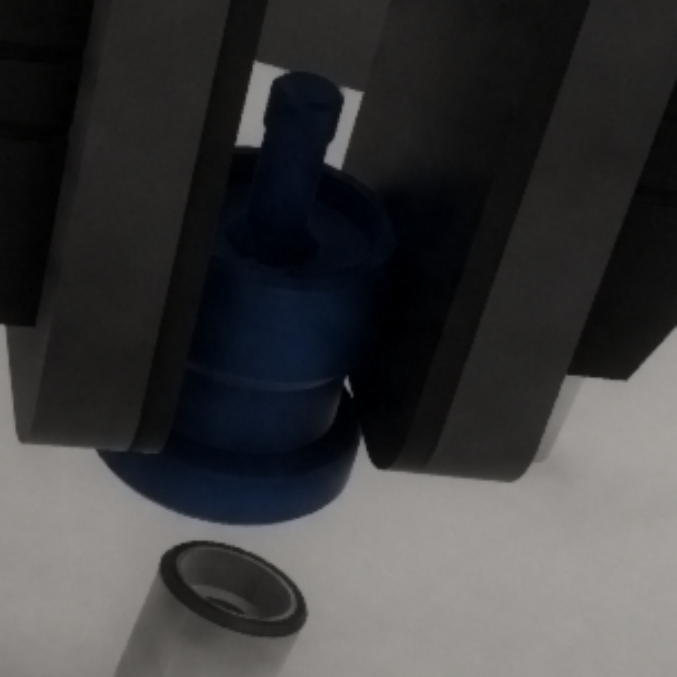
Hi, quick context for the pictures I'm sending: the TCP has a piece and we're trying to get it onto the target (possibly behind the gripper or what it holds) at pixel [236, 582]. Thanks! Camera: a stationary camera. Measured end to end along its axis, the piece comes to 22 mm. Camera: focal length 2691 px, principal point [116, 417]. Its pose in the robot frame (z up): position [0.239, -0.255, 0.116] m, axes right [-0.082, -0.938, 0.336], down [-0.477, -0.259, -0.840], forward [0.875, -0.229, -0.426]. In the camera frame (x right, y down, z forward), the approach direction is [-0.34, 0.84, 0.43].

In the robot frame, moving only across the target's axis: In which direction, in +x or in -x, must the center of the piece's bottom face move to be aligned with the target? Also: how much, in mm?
-x, 3.1 mm
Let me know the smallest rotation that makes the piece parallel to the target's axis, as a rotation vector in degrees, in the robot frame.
[10, 8, 0]
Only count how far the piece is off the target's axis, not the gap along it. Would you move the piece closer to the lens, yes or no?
Yes
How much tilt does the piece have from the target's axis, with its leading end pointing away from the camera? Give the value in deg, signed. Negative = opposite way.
10.7
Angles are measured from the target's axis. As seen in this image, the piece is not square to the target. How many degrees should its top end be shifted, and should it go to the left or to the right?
6.8 degrees, to the right
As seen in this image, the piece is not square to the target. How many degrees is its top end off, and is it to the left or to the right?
6.8 degrees, to the left
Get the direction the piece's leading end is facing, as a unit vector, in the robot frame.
[0.14, -0.17, -0.98]
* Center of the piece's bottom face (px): [217, 447]
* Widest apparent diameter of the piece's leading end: 268 px
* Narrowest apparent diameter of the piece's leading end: 154 px
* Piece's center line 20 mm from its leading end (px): [299, 124]
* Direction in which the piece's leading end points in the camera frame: [-0.18, 0.80, 0.58]
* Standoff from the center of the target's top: 5.9 mm
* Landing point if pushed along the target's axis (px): [179, 538]
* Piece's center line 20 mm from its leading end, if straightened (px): [358, 113]
